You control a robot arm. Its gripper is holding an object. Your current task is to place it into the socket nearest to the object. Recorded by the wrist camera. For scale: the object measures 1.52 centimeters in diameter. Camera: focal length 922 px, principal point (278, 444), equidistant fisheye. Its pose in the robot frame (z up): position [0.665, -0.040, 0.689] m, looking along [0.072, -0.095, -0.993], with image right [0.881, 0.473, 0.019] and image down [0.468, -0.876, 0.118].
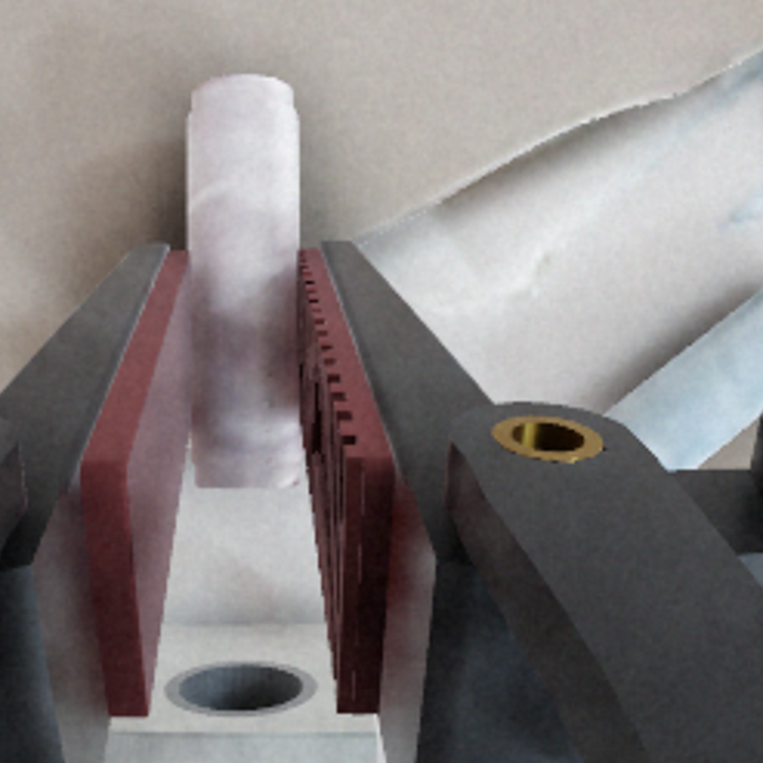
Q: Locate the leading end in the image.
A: (246, 485)
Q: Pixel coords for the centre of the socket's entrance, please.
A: (240, 686)
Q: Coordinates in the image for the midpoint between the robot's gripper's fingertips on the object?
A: (244, 329)
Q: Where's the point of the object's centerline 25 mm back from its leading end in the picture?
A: (244, 300)
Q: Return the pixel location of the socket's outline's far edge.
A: (240, 665)
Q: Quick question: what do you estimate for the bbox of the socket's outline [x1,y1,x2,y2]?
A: [178, 665, 303, 711]
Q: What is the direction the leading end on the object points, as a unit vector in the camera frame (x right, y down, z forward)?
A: [0.01, 1.00, 0.03]
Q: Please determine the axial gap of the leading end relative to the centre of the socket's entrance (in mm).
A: 26.7
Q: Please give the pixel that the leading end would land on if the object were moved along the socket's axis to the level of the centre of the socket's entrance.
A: (252, 672)
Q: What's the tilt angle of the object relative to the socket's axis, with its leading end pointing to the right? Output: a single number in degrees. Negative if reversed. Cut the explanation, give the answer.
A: -1
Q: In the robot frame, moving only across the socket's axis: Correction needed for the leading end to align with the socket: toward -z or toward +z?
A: +z
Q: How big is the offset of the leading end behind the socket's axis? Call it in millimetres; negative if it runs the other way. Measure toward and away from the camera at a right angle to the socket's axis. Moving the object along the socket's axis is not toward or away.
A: 5.3
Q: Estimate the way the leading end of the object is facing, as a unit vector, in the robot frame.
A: [0.48, -0.87, 0.09]
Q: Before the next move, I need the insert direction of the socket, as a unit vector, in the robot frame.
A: [0.49, -0.87, 0.00]
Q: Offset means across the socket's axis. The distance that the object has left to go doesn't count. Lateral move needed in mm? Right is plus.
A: -1.7 mm
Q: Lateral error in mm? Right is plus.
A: 1.7 mm
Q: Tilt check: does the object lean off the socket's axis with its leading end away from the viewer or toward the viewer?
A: toward
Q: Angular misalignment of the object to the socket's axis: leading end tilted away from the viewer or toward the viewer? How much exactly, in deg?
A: 5 deg toward
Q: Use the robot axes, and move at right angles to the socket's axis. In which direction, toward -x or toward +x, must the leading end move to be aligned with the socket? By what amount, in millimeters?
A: 1.3 mm -x
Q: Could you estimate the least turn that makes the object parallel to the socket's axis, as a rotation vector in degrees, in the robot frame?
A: [4, 2, 1]
